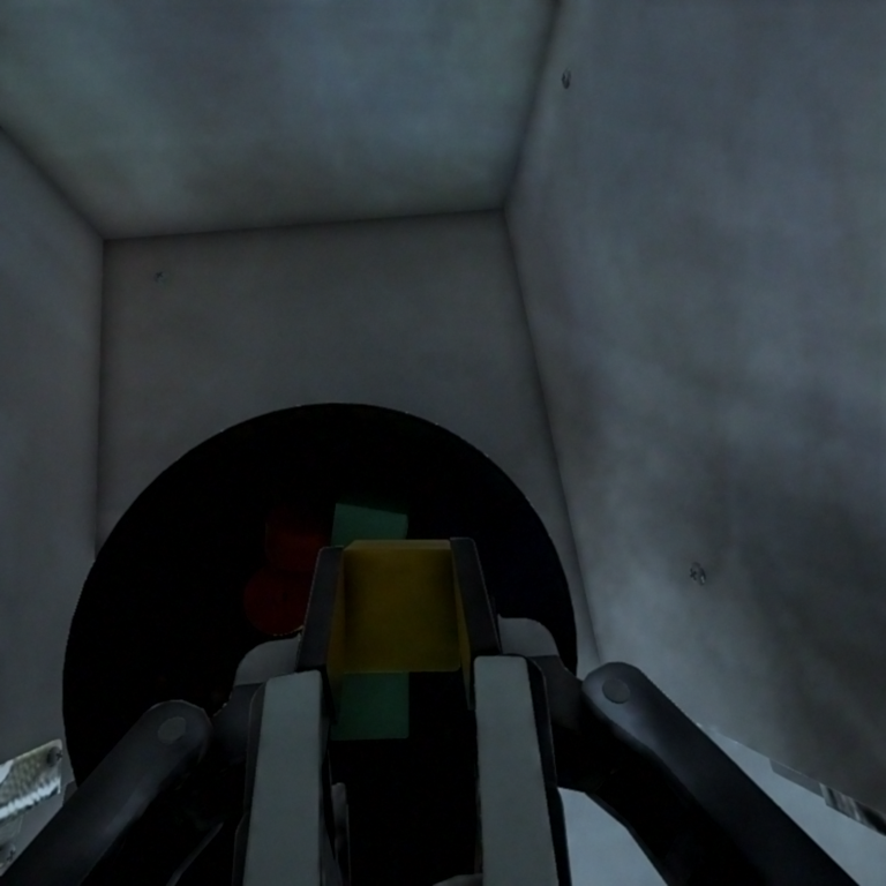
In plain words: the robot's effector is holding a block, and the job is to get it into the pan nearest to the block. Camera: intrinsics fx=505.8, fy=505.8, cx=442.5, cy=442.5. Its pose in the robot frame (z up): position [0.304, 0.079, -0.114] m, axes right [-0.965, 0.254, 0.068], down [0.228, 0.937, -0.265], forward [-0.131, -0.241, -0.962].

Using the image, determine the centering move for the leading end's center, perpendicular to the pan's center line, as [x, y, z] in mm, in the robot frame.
[27.8, 10.1, 0.0]
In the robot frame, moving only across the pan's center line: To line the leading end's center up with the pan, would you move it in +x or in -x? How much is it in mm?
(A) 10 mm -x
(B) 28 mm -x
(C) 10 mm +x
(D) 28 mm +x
D
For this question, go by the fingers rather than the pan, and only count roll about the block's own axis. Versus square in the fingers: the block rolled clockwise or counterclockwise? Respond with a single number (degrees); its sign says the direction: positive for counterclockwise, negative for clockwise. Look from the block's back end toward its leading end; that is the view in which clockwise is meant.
-4
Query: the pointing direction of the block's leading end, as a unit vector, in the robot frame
[-0.03, -0.16, -0.99]
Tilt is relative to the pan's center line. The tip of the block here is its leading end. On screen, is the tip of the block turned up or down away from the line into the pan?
up
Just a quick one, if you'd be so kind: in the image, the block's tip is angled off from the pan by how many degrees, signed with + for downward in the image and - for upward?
-9°
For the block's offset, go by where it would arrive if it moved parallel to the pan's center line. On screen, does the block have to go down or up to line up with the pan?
Down
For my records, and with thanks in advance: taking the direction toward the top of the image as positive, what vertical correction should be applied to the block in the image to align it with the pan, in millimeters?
-17 mm
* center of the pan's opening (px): [329, 639]
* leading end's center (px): [401, 589]
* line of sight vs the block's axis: 10 deg
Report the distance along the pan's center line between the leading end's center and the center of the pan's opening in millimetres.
Hard to tell when looking along the axis: roughly 2 to 22 mm. A look from the side would settle it.
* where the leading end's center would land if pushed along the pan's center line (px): [401, 588]
